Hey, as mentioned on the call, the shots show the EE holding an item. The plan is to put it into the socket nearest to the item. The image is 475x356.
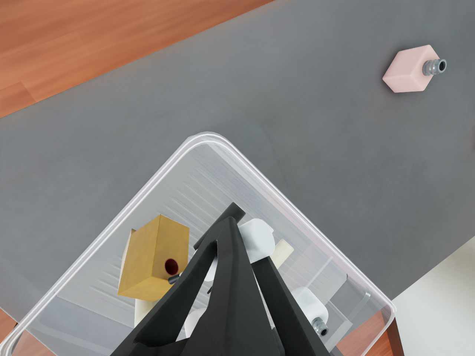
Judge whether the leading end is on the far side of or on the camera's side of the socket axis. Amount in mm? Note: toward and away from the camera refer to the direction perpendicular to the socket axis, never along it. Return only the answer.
Camera's side, 6 mm
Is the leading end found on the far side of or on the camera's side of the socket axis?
Camera's side
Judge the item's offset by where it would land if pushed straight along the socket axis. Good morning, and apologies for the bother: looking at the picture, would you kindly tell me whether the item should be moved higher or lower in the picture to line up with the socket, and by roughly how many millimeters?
Higher, by 7 mm
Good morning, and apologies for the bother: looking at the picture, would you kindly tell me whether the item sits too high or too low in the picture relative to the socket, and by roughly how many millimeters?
Too low, by 7 mm
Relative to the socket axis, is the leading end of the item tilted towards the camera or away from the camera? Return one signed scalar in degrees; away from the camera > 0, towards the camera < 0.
2
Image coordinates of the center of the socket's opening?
(171, 266)
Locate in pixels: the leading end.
(170, 280)
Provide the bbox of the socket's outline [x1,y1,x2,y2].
[165, 258, 178, 274]
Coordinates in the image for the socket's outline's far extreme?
(177, 264)
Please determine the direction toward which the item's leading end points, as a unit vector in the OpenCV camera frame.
[-0.74, 0.49, 0.46]
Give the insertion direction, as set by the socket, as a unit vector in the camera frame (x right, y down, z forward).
[-0.75, 0.50, 0.43]
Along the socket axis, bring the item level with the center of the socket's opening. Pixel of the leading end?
(169, 281)
